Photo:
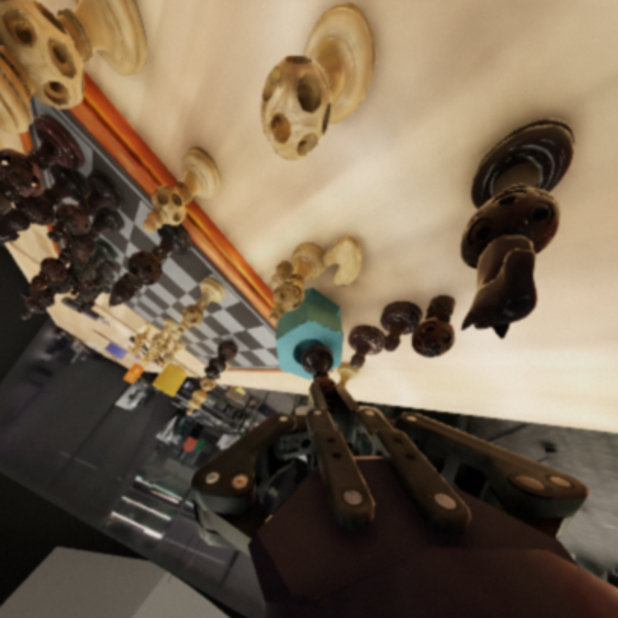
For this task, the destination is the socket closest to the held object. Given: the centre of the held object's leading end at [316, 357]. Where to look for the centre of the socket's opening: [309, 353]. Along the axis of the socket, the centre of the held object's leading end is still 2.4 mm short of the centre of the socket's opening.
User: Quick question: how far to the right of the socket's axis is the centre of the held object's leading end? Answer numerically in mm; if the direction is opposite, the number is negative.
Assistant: 5.6
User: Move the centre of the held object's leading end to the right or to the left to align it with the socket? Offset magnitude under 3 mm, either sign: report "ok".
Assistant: Left
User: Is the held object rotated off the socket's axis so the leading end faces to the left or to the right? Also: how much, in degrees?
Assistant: Left, 1 deg
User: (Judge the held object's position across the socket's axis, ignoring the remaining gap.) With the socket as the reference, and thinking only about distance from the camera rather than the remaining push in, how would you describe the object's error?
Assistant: Further from the camera than the target
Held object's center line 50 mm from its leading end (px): [324, 397]
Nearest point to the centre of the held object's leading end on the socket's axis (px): [309, 355]
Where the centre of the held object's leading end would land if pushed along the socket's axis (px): [316, 356]
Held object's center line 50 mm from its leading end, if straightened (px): [323, 398]
